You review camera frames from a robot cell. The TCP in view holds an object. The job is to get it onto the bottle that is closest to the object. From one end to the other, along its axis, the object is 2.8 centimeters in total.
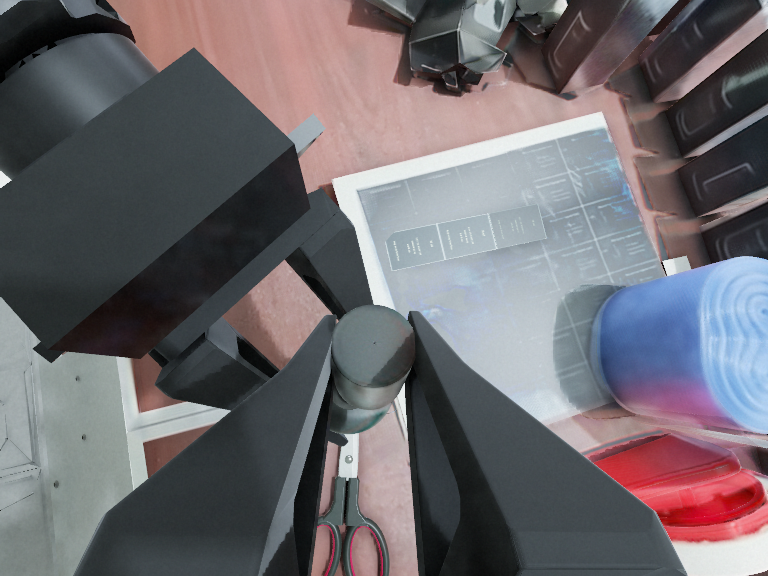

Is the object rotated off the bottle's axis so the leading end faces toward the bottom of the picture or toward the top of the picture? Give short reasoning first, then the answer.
Leading end at (369, 374)
20 mm back along its center line: (372, 353)
If it were straight, that would be at (373, 376)
The difference has a component of 22.1 px toward the top of the picture
At about 4.02 px/mm, that's 22.1 / 4.02 = 5.5 mm
Its rear end leans asin(5.5 / 20) = 16° that way, so its leading end points toward the bottom of the picture
Answer: down
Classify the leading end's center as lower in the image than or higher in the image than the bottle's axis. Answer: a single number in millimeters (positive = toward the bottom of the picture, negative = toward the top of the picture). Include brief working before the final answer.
Leading end at (369, 374), bottle at (351, 389)
Gap along the axis ≈ 5.2 mm
Pushed straight on, it lands at (368, 374)
Its miss has a component of 14.9 px toward the top of the picture
Scale that way ≈ 3.33 px/mm
Offset = 14.9 / 3.33 = 4.5 mm
Answer: -4.5
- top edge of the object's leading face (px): (369, 341)
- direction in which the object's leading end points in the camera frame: [-0.07, 0.45, 0.89]
